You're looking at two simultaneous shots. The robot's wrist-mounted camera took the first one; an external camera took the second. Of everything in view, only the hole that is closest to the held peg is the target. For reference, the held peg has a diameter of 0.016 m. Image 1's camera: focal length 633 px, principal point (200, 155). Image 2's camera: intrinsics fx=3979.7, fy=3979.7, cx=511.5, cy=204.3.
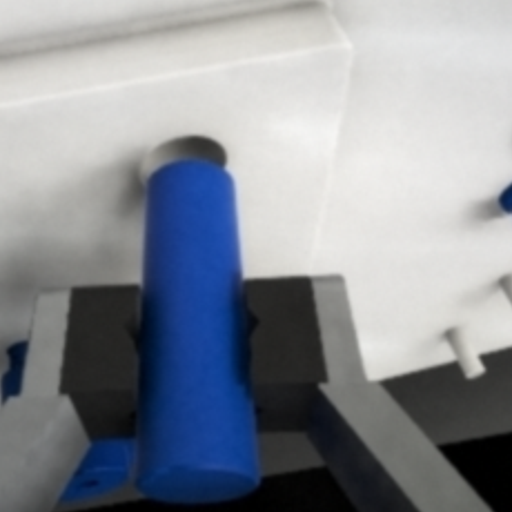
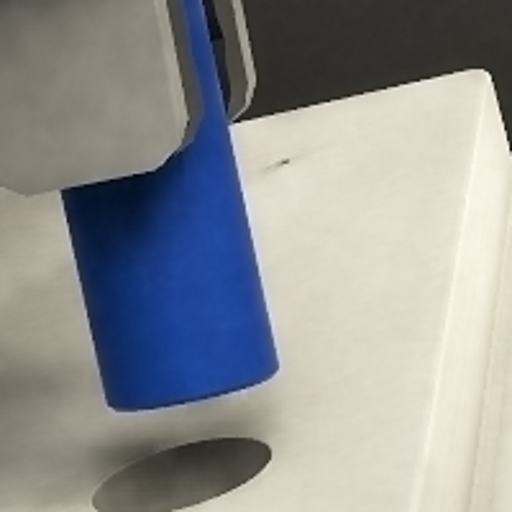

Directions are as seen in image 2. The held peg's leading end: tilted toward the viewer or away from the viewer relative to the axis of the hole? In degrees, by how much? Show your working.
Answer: If it were straight, the held peg would be seen about 72° from end-on
It's seen about 83° from end-on
Its back end leans 83 - 72 = 11° away from the viewer, so its leading end points toward the viewer
=> 11 degrees toward
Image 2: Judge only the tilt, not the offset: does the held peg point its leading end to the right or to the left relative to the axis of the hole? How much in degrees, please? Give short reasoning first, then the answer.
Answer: Leading end at (194, 391)
20 mm back along its center line: (148, 176)
If it were straight, that would be at (135, 186)
The difference has a component of 15.5 px to the right
At about 11.17 px/mm, that's 15.5 / 11.17 = 1.4 mm
Its back end leans asin(1.4 / 20) = 4° that way, so its leading end points to the left
=> 4 degrees left
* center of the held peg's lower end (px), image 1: (190, 187)
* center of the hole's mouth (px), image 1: (183, 167)
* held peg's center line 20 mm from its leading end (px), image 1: (192, 286)
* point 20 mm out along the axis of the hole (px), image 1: (208, 255)
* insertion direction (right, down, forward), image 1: [-0.23, -0.73, 0.64]
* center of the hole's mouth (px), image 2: (181, 475)
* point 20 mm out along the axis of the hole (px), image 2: (122, 273)
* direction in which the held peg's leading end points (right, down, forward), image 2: [0.20, 0.98, 0.09]
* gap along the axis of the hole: 7.6 mm
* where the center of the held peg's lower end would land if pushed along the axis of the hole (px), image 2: (216, 466)
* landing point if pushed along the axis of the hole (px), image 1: (181, 156)
